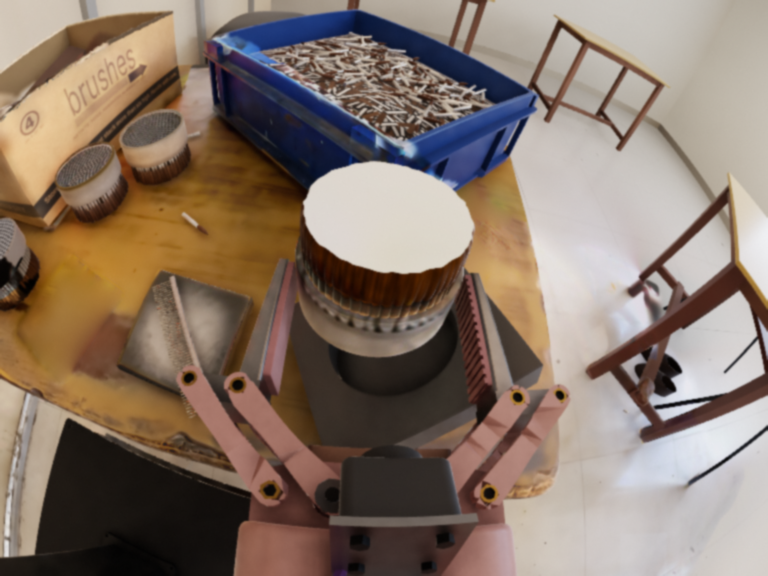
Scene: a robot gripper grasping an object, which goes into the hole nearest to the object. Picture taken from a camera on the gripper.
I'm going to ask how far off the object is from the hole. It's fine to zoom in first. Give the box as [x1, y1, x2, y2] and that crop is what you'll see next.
[230, 170, 510, 450]
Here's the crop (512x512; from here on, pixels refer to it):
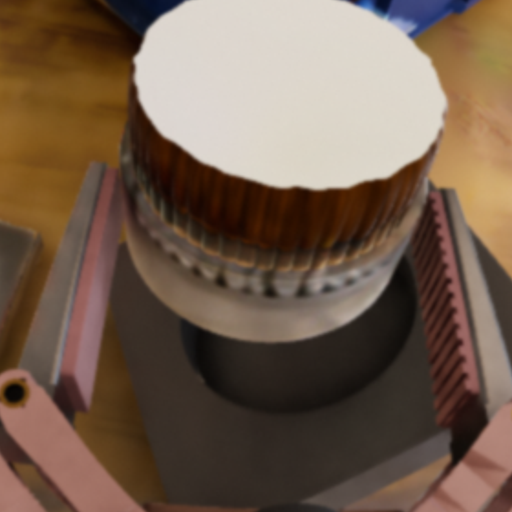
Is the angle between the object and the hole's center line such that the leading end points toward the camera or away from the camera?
away
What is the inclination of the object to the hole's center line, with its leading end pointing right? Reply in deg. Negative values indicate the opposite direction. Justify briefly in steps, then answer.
Leading end at (264, 219)
50 mm back along its center line: (287, 91)
If it were straight, that would be at (216, 86)
The difference has a component of 64.8 px right
At about 4.16 px/mm, that's 64.8 / 4.16 = 15.6 mm
Its back end leans asin(15.6 / 50) = 18° that way, so its leading end points left
Answer: -18
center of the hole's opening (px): (295, 302)
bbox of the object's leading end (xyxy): [125, 123, 397, 342]
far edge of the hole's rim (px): (264, 219)
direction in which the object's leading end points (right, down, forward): [-0.13, 0.61, 0.78]
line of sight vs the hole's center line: 36°
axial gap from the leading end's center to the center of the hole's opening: 45.4 mm
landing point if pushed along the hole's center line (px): (294, 303)
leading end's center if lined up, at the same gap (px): (264, 218)
